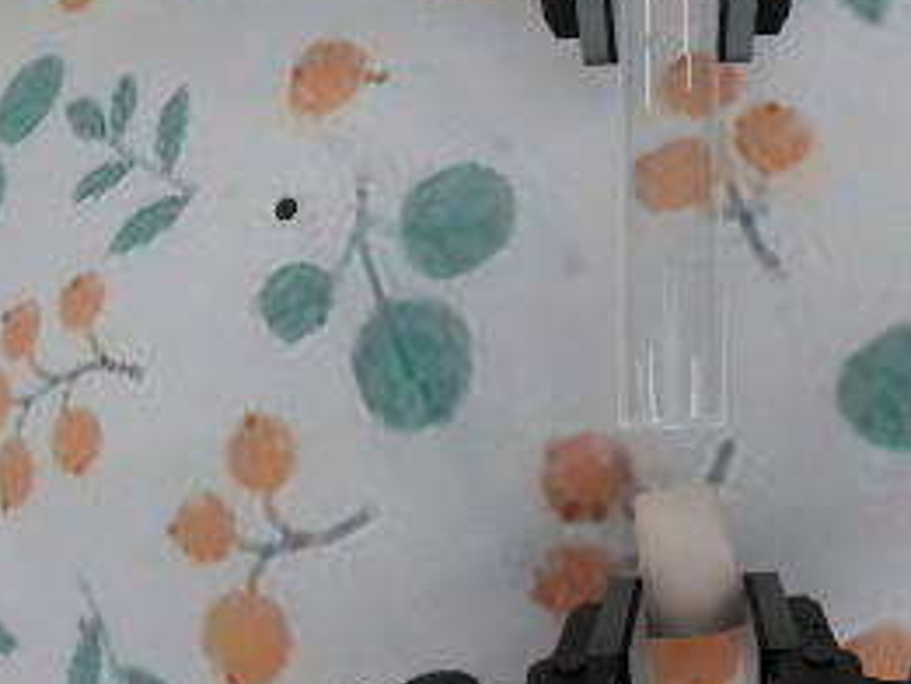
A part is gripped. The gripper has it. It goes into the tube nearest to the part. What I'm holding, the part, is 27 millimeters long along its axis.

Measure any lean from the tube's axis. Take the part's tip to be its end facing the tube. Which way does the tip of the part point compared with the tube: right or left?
Left
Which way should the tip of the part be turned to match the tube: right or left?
Right
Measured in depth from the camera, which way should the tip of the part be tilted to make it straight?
Toward the camera
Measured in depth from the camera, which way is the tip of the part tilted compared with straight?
Away from the camera
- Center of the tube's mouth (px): (672, 426)
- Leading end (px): (674, 489)
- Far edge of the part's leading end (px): (675, 492)
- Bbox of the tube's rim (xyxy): [626, 423, 719, 428]
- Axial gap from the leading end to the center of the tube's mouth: 11.7 mm
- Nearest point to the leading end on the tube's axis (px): (673, 490)
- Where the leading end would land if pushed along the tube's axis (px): (673, 427)
